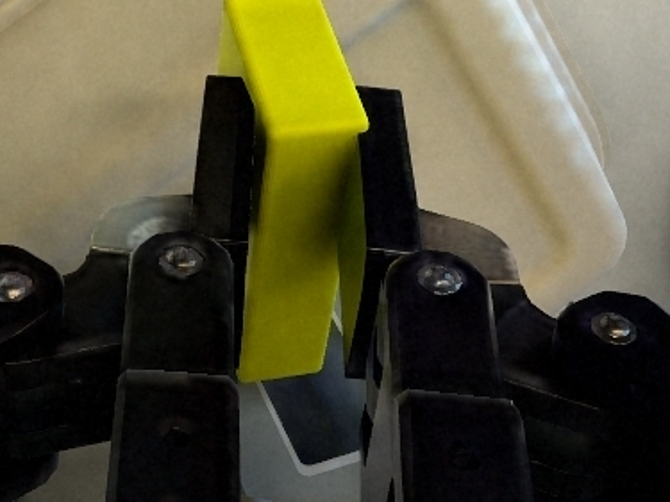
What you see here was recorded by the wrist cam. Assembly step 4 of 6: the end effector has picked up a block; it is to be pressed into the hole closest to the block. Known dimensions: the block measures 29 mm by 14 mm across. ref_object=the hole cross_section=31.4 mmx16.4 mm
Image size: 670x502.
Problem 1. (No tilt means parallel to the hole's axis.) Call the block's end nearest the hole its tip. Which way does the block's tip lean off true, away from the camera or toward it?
Away

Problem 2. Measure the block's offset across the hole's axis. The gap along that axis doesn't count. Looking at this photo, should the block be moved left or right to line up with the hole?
It should be moved right.

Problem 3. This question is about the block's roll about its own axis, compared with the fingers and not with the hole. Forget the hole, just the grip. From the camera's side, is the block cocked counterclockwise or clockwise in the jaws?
counterclockwise

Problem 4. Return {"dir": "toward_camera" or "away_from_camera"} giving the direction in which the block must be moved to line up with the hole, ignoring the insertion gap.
{"dir": "toward_camera"}

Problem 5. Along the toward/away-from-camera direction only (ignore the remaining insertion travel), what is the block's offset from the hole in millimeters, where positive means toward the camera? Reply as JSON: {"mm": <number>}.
{"mm": -10.0}

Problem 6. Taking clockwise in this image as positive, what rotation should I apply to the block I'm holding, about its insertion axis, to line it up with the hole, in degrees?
-8.6°

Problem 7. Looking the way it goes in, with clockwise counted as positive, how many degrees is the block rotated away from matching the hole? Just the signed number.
+8.6
